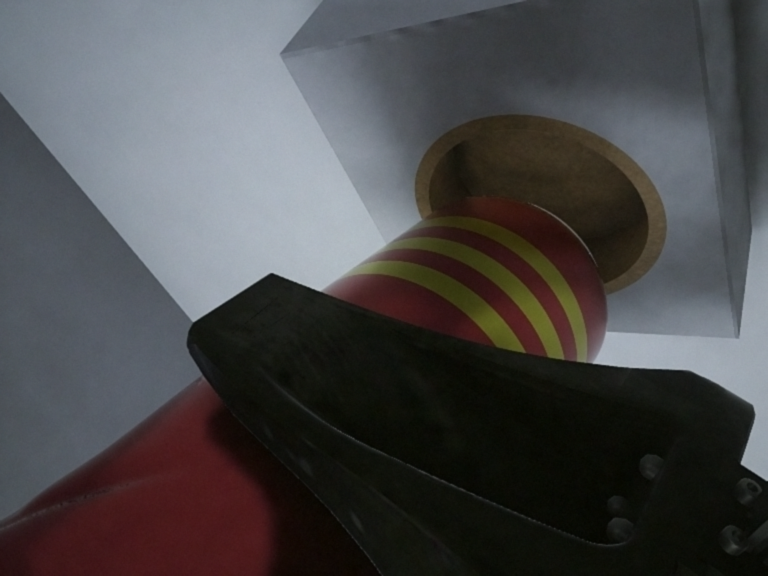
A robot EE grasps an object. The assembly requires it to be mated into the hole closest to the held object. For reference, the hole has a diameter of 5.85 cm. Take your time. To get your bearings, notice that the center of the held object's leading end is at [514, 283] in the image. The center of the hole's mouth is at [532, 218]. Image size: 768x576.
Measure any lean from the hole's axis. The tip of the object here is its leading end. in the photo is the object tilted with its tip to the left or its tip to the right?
right
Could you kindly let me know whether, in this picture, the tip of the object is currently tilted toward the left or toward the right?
The tip is tilted toward the right.
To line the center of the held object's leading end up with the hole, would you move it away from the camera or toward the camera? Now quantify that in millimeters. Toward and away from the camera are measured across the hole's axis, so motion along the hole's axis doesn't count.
Toward, 13.3 mm
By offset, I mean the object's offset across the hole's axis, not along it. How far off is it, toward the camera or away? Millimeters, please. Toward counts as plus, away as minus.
-13.3 mm
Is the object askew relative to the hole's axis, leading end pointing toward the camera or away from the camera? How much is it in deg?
Away, 18°
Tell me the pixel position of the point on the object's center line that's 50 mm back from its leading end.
[418, 380]
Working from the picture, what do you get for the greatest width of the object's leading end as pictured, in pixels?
186 px
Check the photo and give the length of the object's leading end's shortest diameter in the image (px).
150 px
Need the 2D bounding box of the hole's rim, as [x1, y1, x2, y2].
[429, 129, 647, 290]
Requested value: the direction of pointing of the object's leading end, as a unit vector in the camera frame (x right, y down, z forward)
[0.55, -0.43, 0.71]
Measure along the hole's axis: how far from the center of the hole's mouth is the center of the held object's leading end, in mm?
12.3 mm
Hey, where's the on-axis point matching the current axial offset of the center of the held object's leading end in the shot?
[520, 251]
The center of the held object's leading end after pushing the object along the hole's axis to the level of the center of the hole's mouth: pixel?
[526, 251]
